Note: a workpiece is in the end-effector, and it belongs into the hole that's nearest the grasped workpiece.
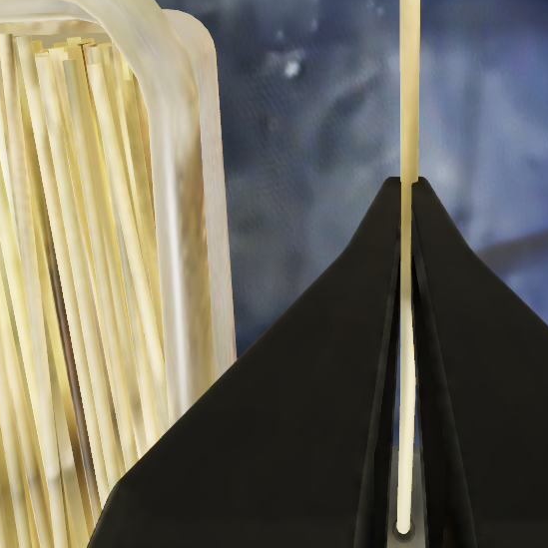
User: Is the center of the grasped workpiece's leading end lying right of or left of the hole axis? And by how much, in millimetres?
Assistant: left, 0.1 mm

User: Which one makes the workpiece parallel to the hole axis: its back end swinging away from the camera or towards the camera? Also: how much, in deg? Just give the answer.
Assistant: towards, 2 degrees

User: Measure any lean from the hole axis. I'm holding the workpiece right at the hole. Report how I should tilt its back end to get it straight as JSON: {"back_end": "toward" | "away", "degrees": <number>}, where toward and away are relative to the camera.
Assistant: {"back_end": "toward", "degrees": 2}

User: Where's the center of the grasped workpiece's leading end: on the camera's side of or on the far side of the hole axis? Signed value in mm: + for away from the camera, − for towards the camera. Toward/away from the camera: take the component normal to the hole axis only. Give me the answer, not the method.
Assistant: -0.3

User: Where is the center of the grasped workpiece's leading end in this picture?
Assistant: [403, 525]

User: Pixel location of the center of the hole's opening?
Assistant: [403, 529]

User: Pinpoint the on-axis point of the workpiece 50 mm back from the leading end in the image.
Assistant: [404, 404]

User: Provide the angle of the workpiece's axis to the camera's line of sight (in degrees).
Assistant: 26 degrees

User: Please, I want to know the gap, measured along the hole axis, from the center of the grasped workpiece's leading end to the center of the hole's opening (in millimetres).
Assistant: 2.6 mm

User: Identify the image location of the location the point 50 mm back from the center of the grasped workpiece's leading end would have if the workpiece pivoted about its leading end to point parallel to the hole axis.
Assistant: [404, 412]

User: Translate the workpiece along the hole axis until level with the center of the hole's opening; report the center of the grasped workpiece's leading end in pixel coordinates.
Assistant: [403, 530]
